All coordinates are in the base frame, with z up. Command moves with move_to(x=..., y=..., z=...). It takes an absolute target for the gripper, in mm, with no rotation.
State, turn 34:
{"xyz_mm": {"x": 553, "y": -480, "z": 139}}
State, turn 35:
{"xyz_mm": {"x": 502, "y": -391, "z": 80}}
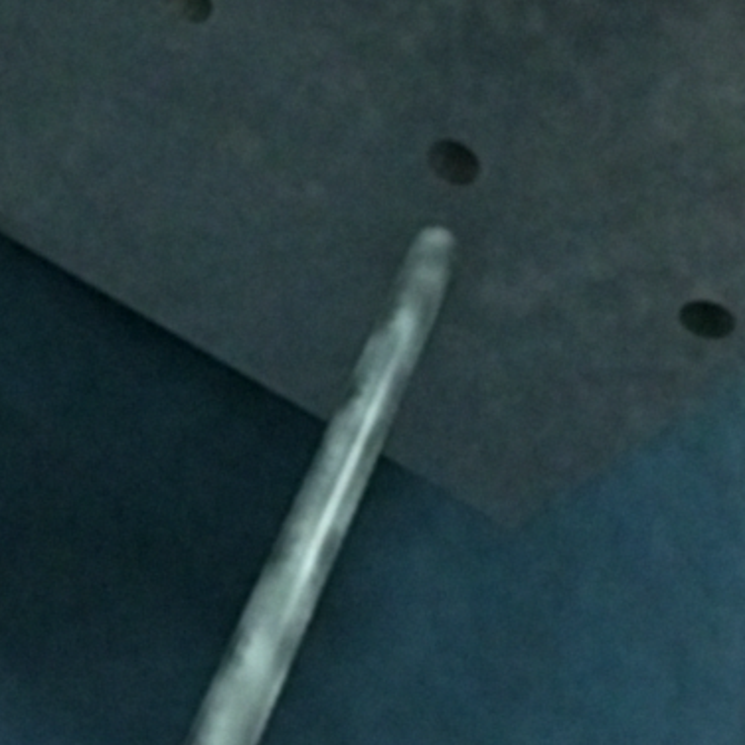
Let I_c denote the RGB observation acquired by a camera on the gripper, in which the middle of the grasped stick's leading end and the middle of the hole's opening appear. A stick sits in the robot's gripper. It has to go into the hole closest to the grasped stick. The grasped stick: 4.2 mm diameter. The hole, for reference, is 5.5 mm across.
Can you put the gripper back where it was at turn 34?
move_to(x=553, y=-480, z=139)
